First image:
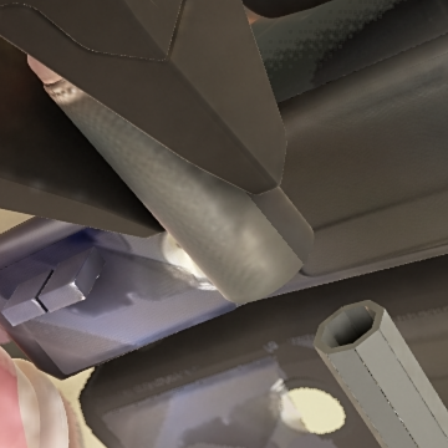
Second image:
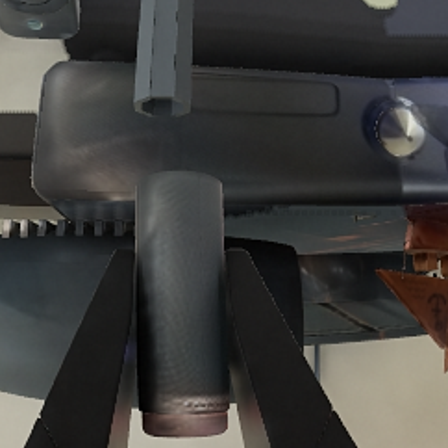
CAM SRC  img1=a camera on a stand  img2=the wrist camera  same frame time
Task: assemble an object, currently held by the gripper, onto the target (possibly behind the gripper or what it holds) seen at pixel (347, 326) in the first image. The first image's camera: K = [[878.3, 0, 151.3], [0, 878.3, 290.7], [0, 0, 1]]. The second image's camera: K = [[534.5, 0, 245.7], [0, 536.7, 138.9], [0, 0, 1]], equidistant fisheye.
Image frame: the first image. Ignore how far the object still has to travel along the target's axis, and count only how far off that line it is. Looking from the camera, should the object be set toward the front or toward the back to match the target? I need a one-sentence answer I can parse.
It should be set toward the back.
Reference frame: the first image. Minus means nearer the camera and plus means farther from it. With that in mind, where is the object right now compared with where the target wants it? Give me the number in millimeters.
-0.8 mm
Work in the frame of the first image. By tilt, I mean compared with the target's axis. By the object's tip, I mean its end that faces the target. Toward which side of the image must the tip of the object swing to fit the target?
Left
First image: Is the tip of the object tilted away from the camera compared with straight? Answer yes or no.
yes
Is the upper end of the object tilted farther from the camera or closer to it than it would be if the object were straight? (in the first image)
closer
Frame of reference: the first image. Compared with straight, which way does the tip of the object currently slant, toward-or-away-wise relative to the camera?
Away from the camera
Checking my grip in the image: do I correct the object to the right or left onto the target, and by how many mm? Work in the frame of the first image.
Right, 5.1 mm
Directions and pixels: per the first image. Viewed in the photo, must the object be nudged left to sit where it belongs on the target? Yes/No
No
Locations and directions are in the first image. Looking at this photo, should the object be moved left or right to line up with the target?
It should be moved right.
